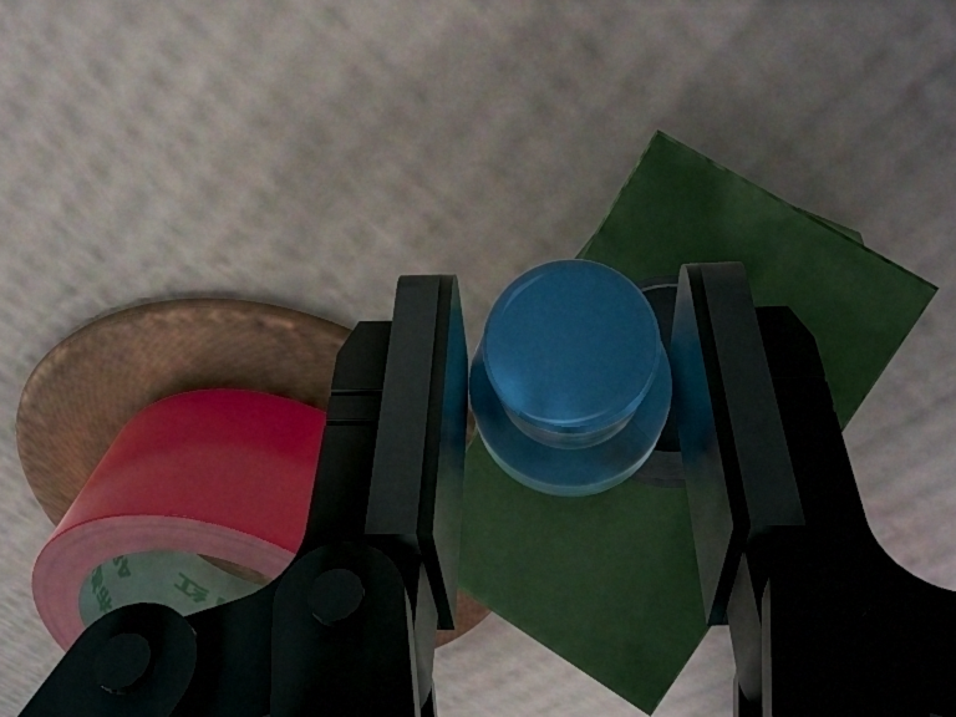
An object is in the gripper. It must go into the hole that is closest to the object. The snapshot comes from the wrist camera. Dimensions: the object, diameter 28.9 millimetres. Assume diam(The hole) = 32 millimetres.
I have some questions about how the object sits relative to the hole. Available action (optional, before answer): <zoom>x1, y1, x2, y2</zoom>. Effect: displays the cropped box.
<zoom>300, 140, 860, 700</zoom>
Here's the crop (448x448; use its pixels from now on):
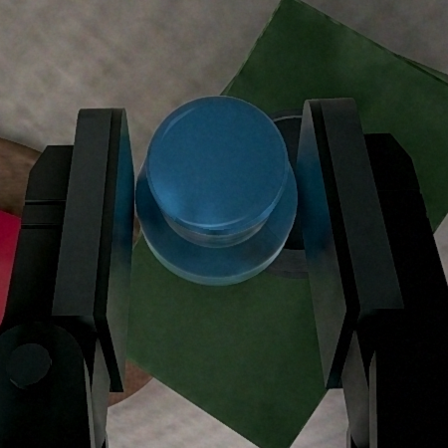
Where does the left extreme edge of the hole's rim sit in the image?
[218, 192]
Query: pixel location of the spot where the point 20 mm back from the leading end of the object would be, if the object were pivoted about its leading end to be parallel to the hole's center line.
[202, 222]
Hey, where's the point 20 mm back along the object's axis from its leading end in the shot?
[215, 193]
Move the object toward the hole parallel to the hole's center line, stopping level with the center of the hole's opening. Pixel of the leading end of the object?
[221, 202]
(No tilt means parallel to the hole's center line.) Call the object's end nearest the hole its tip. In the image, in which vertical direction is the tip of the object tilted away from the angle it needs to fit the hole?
Down
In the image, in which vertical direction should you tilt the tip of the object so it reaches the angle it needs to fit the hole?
Up
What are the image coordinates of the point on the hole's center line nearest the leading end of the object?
[297, 200]
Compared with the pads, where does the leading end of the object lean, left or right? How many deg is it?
1° right
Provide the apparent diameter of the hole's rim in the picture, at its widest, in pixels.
161
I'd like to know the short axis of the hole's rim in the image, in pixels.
156
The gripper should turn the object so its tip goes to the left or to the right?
So the tip goes to the right.
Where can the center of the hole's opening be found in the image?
[297, 194]
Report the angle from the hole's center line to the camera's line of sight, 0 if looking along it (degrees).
5
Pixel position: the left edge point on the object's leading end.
[139, 206]
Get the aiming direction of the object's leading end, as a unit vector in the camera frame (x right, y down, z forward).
[0.09, 0.17, 0.98]
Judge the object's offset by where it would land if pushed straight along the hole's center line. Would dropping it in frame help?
No
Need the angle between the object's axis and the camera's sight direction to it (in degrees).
7
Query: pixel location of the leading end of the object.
[215, 209]
